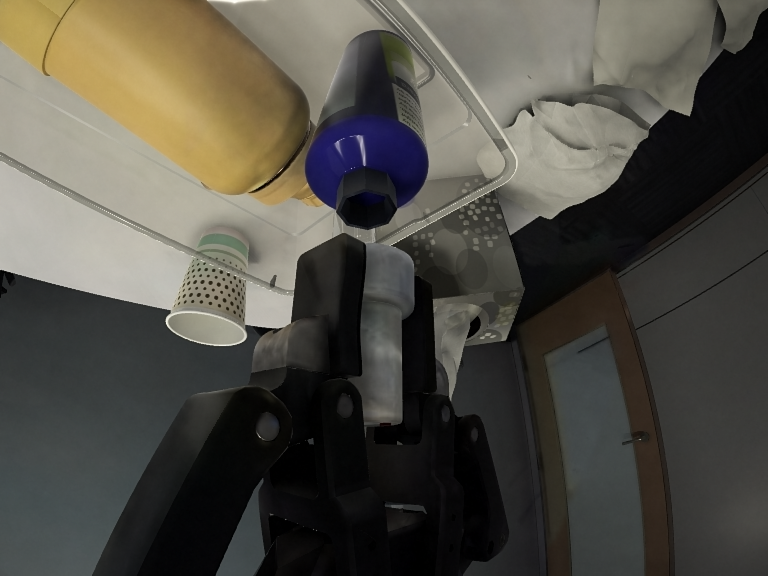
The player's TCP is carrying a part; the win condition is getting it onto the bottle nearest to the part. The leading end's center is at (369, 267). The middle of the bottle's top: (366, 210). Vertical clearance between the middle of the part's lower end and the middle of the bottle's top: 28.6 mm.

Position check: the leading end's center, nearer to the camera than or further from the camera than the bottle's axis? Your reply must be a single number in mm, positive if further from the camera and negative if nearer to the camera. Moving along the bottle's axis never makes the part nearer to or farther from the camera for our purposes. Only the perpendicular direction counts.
-5.0
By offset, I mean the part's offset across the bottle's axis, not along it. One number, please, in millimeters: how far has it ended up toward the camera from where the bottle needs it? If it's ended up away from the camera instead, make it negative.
+5.0 mm
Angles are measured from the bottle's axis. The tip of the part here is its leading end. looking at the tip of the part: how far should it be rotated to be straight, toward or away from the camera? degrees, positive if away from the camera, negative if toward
+4°
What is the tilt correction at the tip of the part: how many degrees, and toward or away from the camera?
4° away from the camera
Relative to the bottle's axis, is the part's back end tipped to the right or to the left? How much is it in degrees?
Left, 1°
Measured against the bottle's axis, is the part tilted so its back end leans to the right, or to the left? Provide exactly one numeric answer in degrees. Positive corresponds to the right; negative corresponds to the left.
-1
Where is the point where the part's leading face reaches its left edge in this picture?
(324, 268)
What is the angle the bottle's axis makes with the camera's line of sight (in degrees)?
47°
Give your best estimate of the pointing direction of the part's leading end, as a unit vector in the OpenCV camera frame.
[-0.03, -0.90, 0.44]
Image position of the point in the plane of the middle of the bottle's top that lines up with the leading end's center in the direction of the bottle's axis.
(367, 201)
